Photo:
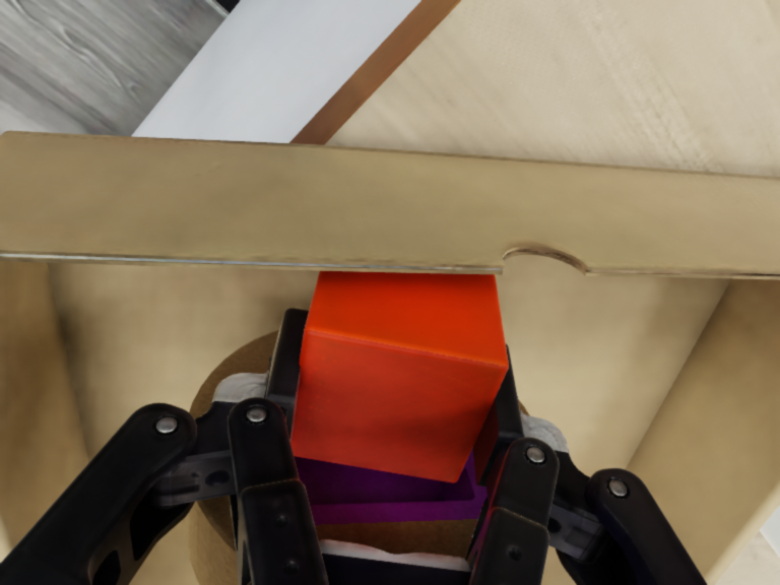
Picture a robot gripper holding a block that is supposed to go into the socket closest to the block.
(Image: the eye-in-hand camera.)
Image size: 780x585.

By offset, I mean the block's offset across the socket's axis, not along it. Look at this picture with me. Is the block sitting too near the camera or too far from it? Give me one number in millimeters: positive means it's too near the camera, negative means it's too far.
-5 mm
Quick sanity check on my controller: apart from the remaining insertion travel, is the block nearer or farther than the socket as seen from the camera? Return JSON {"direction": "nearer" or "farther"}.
{"direction": "farther"}
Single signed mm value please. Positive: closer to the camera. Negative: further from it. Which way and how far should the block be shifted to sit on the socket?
5
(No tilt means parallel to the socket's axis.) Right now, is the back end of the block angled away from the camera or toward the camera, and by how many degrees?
Toward the camera, 3 degrees
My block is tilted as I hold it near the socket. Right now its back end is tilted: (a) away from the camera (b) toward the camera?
b
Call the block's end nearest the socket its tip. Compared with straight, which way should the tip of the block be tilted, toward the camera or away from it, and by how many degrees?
Toward the camera, 3°
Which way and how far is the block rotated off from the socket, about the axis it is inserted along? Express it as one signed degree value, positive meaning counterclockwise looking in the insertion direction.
-12°
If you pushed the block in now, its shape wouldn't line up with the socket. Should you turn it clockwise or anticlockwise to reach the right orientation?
Turn it anticlockwise.
